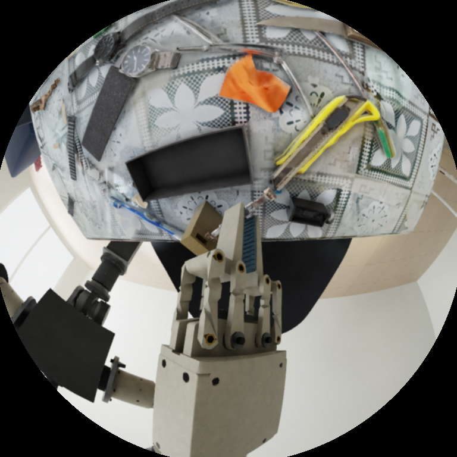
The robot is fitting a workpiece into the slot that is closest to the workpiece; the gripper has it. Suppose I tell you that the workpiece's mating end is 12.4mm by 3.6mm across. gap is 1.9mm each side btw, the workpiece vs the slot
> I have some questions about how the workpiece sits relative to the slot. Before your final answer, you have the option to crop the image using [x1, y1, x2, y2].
[160, 200, 260, 300]
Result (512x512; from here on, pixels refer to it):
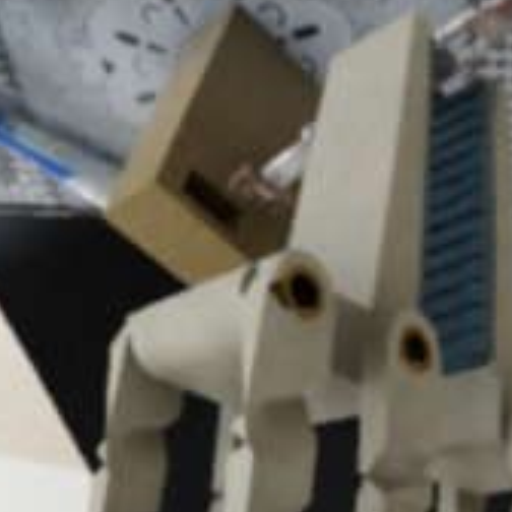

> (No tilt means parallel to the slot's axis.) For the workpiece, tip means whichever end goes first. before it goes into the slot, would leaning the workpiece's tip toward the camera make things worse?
yes

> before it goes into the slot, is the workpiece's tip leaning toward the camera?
yes

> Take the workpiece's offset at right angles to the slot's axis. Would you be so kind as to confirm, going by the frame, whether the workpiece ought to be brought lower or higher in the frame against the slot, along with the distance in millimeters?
Higher, 3.2 mm

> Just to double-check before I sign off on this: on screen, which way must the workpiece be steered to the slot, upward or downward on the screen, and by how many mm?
Upward, 3.2 mm

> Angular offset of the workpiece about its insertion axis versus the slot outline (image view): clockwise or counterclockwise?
counterclockwise

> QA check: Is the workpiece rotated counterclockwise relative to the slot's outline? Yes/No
Yes

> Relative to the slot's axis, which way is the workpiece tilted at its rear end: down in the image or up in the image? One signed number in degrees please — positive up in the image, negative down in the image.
+5

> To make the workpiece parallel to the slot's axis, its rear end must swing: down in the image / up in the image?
down
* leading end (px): (251, 196)
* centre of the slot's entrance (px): (212, 201)
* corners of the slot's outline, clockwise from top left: (191, 166), (242, 211), (234, 235), (181, 190)
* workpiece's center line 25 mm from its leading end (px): (338, 133)
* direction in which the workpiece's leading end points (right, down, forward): [-0.73, 0.51, 0.46]
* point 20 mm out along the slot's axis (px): (277, 163)
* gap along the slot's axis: 1.15 cm
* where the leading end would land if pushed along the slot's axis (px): (215, 216)
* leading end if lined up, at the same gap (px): (248, 180)
